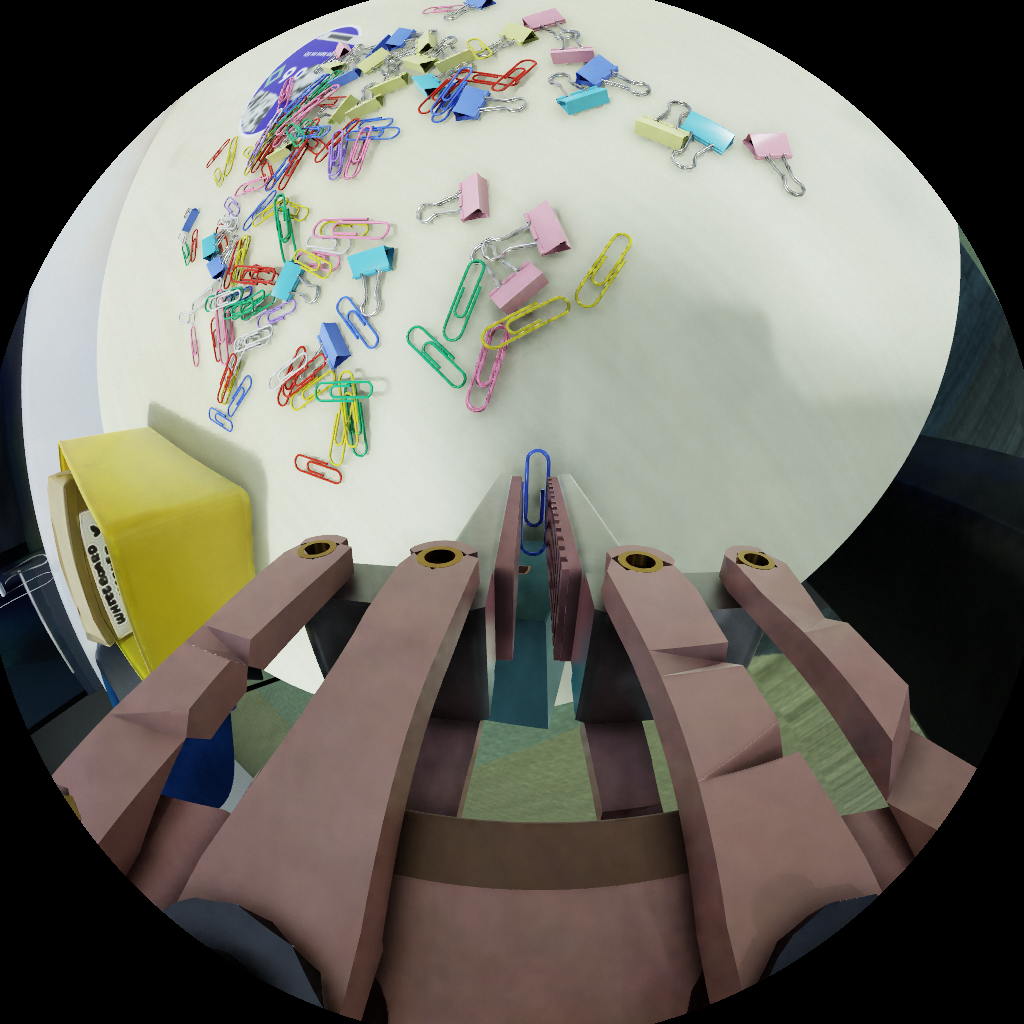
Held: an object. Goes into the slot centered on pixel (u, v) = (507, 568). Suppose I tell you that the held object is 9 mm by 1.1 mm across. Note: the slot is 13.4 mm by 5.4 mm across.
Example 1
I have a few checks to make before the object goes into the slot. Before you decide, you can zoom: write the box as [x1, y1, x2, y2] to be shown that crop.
[430, 450, 580, 600]
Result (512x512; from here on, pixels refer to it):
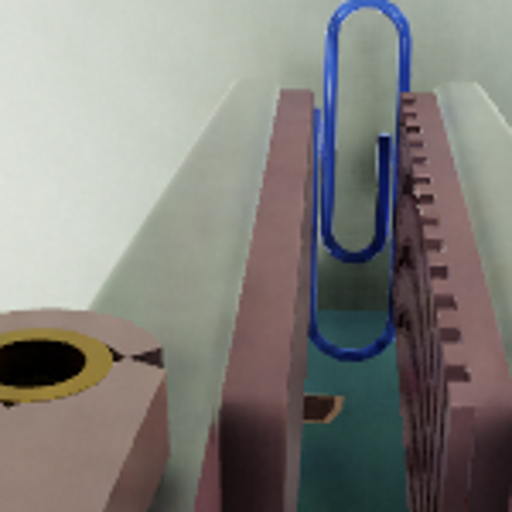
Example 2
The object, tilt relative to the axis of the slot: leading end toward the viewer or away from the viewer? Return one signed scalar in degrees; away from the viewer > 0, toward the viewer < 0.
1
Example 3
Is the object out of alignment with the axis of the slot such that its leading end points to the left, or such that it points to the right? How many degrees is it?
Left, 4 degrees
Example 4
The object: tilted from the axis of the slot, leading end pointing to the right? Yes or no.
No
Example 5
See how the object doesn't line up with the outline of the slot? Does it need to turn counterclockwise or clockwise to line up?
clockwise
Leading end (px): (350, 361)
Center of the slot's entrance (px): (264, 405)
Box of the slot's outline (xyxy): [187, 390, 340, 421]
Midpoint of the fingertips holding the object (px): (355, 202)
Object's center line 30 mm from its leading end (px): (359, 36)
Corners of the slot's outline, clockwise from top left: (205, 390), (340, 397), (326, 421), (187, 413)
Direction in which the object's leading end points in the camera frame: [-0.01, 0.96, 0.28]
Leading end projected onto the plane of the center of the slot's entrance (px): (352, 402)
